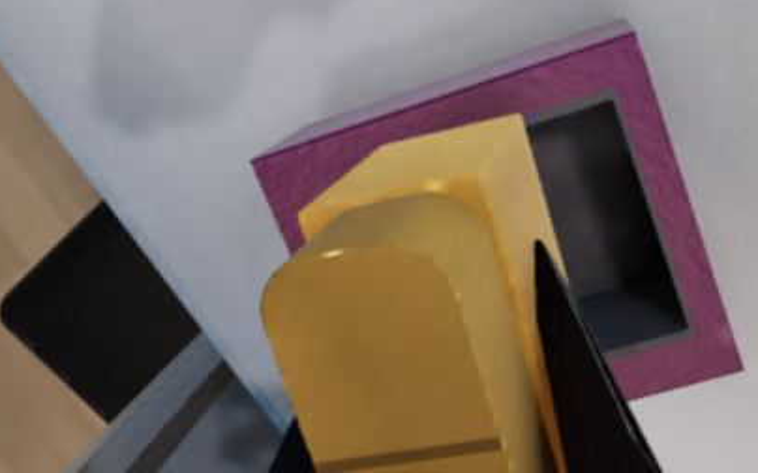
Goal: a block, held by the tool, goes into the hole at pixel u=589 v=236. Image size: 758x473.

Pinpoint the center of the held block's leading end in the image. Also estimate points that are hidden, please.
(490, 268)
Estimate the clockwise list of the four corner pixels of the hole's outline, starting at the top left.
(486, 139), (612, 98), (689, 328), (568, 362)
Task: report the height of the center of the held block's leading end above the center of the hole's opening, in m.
0.033
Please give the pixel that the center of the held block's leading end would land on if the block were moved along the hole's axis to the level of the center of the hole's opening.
(504, 212)
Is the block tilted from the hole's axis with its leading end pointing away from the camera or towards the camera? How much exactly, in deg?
1° towards
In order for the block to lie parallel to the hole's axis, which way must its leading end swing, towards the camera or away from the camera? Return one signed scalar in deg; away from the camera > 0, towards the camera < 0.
1
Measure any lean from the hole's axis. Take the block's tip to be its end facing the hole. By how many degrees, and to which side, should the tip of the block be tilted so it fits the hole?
5° to the left
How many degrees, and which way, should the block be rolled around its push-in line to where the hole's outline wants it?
4° counterclockwise.
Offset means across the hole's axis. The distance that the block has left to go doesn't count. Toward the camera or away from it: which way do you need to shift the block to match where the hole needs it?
Away
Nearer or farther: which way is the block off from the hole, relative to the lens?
Nearer
